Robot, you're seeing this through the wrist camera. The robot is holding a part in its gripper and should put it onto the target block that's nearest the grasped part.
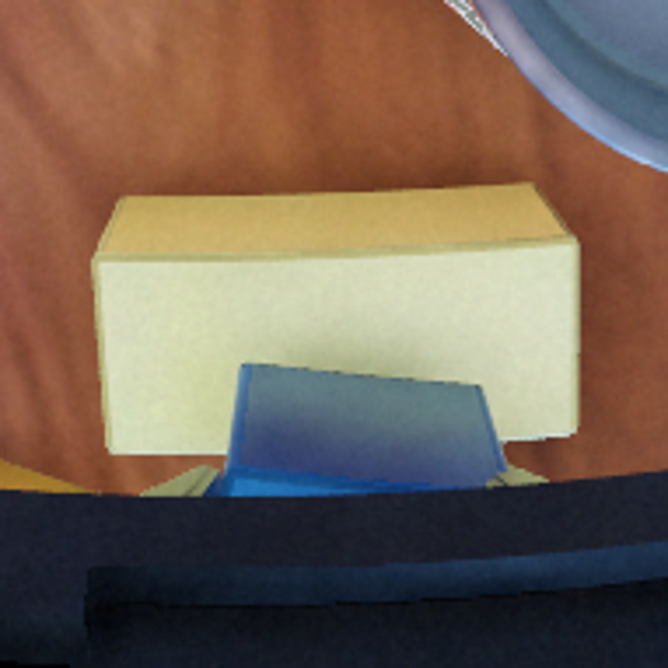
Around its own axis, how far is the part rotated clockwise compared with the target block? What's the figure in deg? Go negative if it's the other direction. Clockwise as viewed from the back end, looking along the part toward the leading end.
9.0
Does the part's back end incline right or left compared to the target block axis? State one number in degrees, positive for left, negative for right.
1.4
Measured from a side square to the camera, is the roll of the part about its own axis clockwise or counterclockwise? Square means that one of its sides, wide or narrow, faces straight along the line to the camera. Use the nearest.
clockwise
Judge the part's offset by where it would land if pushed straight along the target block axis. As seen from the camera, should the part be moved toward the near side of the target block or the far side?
near
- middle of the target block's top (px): (339, 355)
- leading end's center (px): (347, 477)
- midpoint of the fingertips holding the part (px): (337, 493)
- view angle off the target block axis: 21.6°
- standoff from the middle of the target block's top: 9 mm
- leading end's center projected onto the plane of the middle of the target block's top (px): (344, 448)
